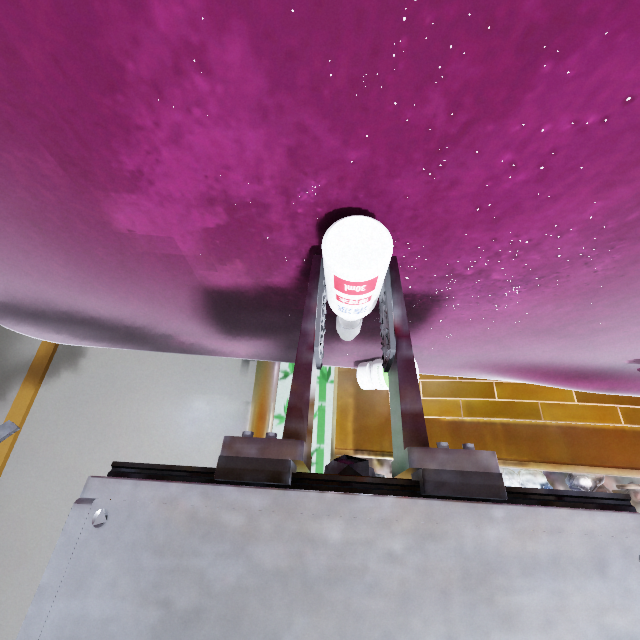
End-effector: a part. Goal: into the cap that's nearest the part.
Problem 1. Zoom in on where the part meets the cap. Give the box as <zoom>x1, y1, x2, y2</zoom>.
<zoom>300, 250, 420, 370</zoom>
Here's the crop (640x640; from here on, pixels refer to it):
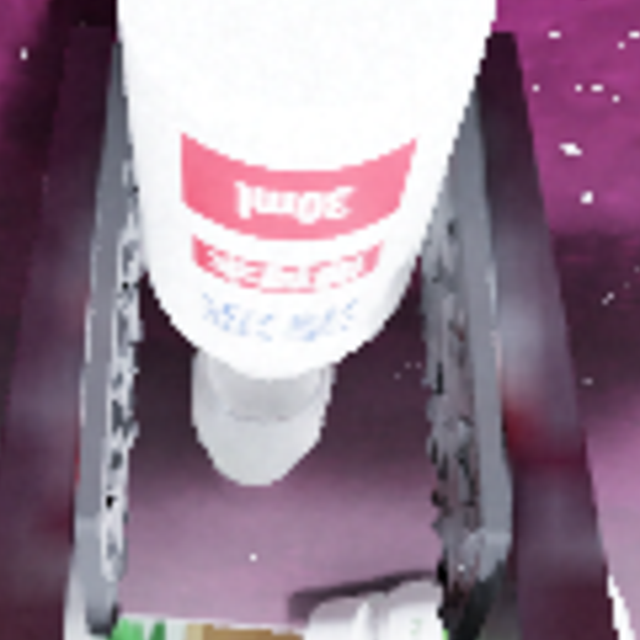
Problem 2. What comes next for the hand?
Swing the part's rear end 7° to the far side, pivoting on its leading end. Shift the part 3.4 mm to the far side. Then push it straight in.
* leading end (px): (270, 324)
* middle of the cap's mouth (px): (263, 367)
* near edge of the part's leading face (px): (262, 380)
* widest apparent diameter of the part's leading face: 120 px
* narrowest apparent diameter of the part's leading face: 111 px
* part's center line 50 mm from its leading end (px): (288, 140)
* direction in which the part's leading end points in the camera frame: [0.06, 0.31, 0.95]
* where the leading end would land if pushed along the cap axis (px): (261, 390)
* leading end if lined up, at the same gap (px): (272, 299)
